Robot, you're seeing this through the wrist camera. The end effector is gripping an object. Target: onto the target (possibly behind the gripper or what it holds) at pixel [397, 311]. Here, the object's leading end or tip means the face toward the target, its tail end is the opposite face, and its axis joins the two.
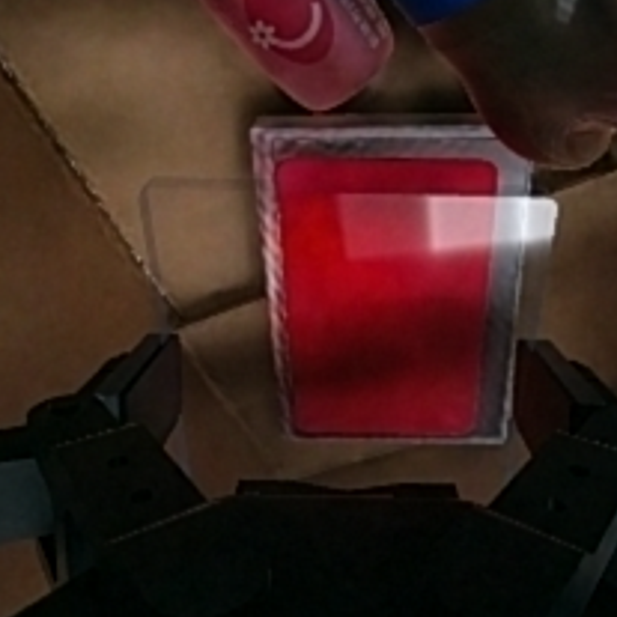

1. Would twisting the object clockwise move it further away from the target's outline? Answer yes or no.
Yes
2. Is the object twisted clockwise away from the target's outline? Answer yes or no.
Yes
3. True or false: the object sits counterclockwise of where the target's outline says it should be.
False.
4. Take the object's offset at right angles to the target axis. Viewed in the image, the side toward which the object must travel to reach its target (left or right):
Right
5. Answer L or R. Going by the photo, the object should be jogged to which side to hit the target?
R
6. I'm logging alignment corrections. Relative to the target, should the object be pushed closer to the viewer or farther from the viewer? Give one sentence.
It should be pushed farther from the viewer.
